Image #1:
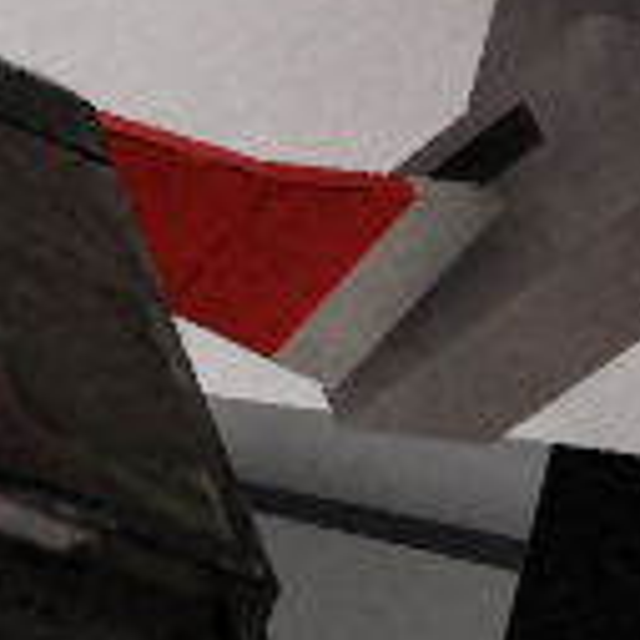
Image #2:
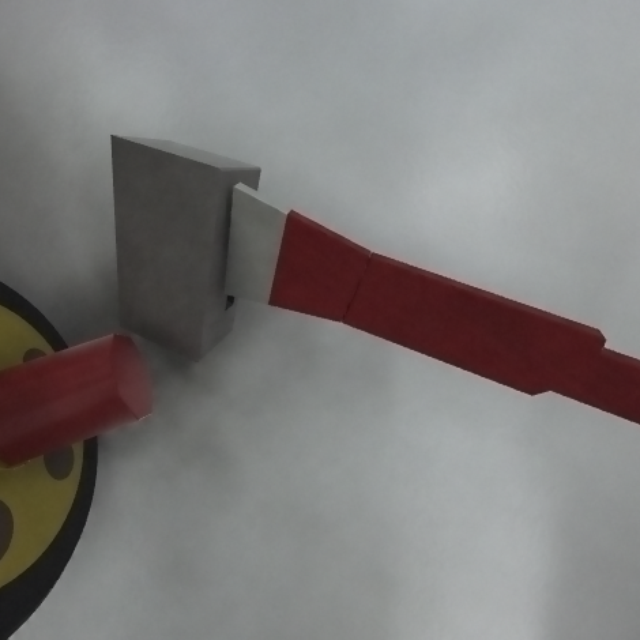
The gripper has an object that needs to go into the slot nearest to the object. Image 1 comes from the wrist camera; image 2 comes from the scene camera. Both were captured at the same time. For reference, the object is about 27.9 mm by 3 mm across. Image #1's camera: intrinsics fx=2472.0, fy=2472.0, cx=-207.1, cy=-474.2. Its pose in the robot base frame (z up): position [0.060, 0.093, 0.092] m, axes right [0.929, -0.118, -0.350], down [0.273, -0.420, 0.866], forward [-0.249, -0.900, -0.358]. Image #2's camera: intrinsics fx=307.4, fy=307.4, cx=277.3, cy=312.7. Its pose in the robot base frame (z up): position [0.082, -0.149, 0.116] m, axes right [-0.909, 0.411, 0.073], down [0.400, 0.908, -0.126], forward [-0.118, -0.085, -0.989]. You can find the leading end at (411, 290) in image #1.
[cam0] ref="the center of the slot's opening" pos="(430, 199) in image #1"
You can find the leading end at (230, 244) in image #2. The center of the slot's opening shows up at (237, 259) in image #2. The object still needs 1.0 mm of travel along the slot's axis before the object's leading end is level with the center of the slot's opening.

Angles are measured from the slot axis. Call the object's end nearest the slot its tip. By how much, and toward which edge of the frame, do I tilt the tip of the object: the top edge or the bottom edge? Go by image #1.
4° toward the top edge

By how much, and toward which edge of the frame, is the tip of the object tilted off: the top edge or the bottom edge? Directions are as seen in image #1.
4° toward the bottom edge

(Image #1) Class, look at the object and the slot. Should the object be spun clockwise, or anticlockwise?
clockwise

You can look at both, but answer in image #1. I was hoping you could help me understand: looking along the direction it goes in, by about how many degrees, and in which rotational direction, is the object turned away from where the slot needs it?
11° counterclockwise

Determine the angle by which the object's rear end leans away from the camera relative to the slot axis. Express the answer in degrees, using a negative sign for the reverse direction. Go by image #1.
1
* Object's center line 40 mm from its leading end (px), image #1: (139, 214)
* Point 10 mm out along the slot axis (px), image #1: (368, 186)
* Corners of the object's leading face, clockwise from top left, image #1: (490, 184), (506, 206), (333, 393), (319, 370)
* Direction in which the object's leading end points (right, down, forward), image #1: [0.77, 0.34, 0.54]
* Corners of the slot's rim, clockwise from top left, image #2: (242, 202), (251, 200), (233, 304), (225, 311)
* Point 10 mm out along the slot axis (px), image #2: (271, 272)
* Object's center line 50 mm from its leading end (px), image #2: (448, 323)
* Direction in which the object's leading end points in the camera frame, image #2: [-0.92, -0.36, 0.15]
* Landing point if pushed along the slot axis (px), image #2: (226, 243)
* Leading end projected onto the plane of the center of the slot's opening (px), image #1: (417, 291)
